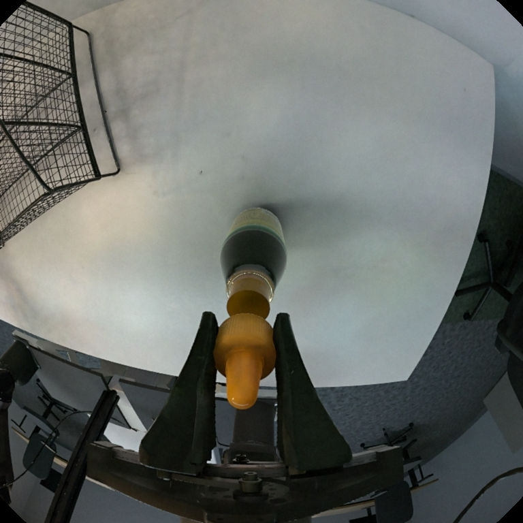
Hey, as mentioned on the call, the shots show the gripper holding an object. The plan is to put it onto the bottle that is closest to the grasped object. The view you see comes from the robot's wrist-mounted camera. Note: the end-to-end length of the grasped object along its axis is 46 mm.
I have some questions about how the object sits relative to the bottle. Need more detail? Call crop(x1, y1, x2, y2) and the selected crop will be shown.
crop(190, 260, 420, 490)
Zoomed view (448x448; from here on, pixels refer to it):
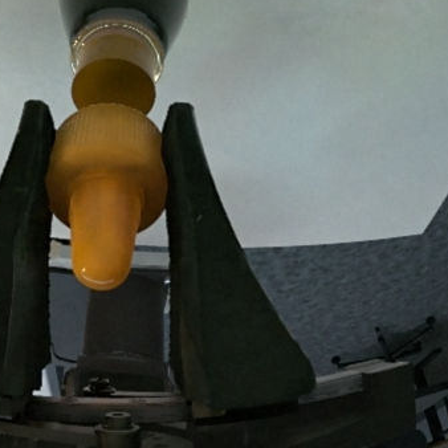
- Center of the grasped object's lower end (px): (109, 152)
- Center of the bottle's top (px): (113, 94)
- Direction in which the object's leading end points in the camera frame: [-0.02, -0.26, 0.97]
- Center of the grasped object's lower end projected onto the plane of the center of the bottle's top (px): (113, 111)
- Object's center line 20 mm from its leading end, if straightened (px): (103, 208)
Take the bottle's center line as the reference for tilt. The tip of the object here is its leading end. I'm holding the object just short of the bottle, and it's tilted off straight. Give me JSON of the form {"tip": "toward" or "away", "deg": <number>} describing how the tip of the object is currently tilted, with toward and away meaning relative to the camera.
{"tip": "away", "deg": 9.5}
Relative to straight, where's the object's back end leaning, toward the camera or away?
It's leaning toward the camera.
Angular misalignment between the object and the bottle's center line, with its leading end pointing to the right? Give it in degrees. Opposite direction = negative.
-0.7
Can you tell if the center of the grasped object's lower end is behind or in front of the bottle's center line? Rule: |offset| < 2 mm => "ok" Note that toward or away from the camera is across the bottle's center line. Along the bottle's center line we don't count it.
Behind
